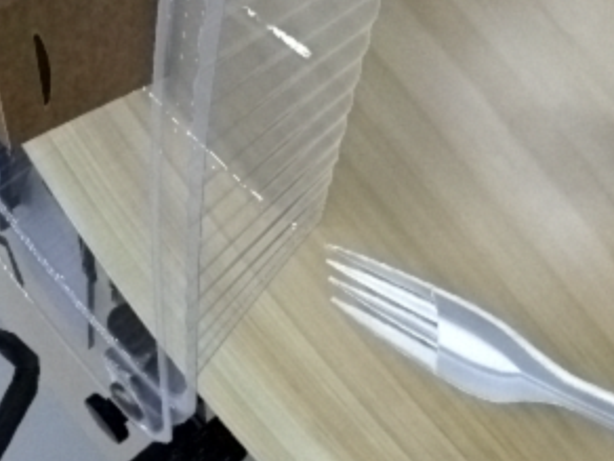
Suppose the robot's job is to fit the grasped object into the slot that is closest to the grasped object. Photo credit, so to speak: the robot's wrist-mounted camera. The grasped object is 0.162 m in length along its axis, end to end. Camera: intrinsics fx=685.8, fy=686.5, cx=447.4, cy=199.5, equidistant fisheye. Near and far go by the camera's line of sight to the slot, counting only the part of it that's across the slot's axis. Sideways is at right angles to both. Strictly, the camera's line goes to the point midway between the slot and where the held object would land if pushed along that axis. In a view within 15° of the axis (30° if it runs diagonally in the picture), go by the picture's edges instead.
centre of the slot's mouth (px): (44, 68)
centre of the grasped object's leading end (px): (327, 270)
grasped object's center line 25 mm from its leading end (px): (401, 309)
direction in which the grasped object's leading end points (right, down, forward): [-0.79, -0.31, 0.52]
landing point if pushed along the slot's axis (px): (69, 96)
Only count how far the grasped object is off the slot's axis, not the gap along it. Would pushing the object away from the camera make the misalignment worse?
Yes
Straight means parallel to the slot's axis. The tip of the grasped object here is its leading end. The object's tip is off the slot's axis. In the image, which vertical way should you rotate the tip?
Up
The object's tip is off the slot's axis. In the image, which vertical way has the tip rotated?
Down
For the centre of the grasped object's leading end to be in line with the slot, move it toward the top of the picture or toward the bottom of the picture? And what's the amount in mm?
2.9 mm up
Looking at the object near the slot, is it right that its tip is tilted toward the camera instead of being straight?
No
